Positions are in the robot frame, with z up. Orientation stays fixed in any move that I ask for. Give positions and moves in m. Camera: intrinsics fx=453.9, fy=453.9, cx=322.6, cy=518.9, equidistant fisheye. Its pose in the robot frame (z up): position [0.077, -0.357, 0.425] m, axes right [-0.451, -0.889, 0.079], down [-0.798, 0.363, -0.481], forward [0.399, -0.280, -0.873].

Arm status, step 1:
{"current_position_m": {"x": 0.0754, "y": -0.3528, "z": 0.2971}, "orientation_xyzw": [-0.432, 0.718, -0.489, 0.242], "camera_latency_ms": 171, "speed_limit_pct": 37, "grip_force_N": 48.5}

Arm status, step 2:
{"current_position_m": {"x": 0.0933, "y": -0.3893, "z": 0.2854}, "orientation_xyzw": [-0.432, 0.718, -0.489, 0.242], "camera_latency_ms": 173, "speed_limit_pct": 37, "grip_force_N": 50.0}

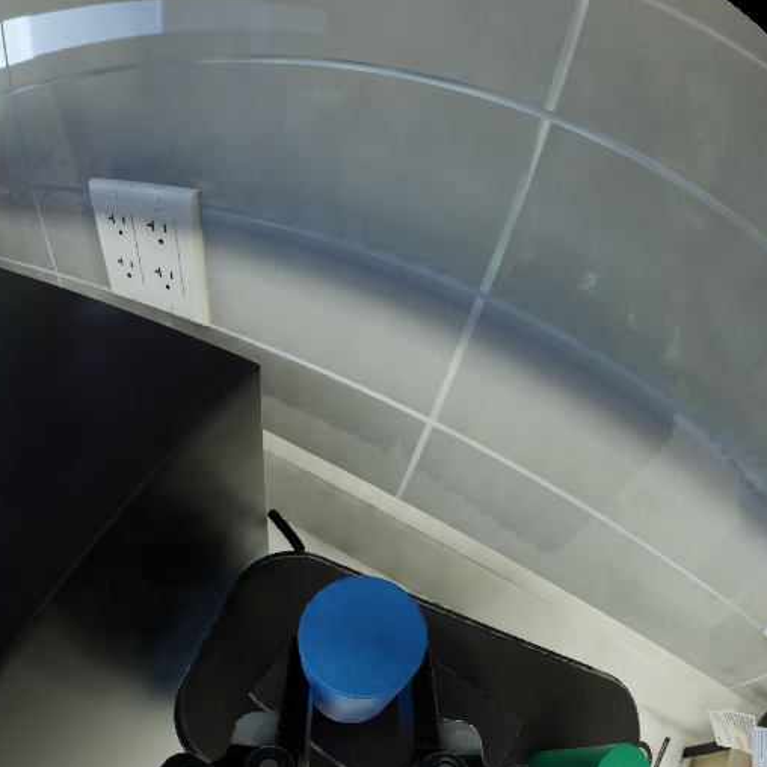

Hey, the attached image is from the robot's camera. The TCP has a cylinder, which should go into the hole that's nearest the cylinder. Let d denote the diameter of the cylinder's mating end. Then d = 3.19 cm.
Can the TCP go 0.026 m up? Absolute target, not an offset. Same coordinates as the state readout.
{"x": 0.0933, "y": -0.3893, "z": 0.3114}
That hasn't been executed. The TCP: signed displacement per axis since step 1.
{"x": 0.0179, "y": -0.0365, "z": -0.0117}
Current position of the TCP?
{"x": 0.0933, "y": -0.3893, "z": 0.2854}
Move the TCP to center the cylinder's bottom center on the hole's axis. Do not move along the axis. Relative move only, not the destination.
{"x": 0.0016, "y": 0.0018, "z": 0.0000}
